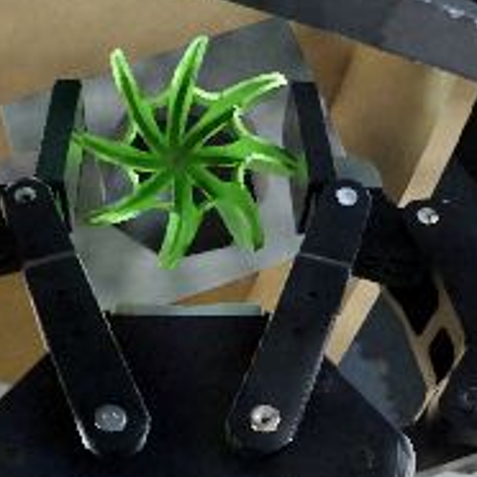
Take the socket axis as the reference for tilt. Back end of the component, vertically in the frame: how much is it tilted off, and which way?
9°, down
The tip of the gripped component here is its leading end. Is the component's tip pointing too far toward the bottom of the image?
No
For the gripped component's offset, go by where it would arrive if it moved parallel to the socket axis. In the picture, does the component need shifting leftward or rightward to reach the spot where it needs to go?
It needs shifting rightward.
